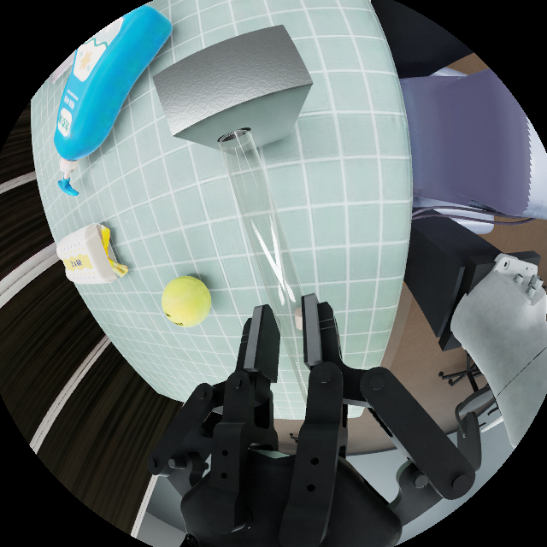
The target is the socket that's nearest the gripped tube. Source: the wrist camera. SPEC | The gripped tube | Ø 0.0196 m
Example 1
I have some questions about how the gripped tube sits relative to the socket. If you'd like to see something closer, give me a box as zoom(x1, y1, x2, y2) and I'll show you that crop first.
zoom(150, 80, 330, 260)
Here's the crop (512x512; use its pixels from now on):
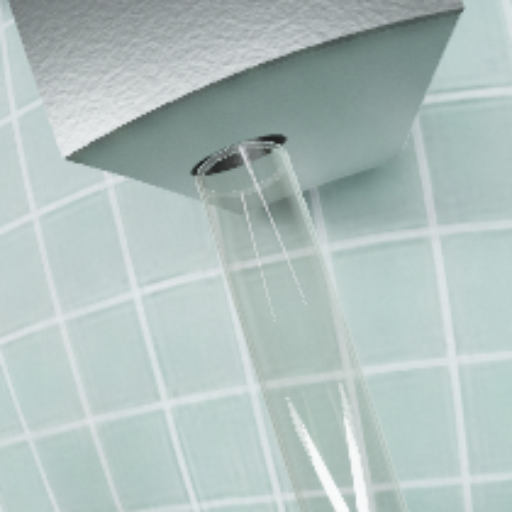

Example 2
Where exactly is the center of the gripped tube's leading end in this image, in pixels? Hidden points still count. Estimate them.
(241, 168)

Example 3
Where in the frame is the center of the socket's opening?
(238, 155)

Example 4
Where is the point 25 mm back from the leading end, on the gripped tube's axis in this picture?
(276, 271)

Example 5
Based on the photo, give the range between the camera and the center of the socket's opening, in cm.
12.9 cm

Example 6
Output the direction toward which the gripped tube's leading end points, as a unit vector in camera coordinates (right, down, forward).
[-0.31, -0.94, -0.12]

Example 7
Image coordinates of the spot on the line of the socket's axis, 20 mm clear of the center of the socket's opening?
(271, 240)

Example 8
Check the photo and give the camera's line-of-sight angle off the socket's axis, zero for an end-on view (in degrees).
76

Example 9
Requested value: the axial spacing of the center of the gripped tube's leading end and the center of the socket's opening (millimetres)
3.3

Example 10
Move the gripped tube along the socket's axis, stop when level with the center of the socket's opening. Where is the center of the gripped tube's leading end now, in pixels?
(236, 154)

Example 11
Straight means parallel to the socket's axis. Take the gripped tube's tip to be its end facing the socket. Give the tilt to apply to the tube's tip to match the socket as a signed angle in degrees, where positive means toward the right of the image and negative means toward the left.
-2°

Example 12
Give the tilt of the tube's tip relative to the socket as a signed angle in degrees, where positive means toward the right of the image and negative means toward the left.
+2°

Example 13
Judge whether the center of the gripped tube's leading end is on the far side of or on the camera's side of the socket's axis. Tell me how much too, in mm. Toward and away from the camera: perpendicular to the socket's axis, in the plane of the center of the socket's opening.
Can't tell exactly from this view: probably between 10.0 mm to the camera's side and 0.0 mm. A closer look or another angle would help.

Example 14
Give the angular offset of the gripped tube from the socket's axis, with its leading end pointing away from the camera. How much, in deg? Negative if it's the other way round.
19

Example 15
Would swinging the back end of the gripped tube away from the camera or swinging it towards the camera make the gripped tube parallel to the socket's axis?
Away

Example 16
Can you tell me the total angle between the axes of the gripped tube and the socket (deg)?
19
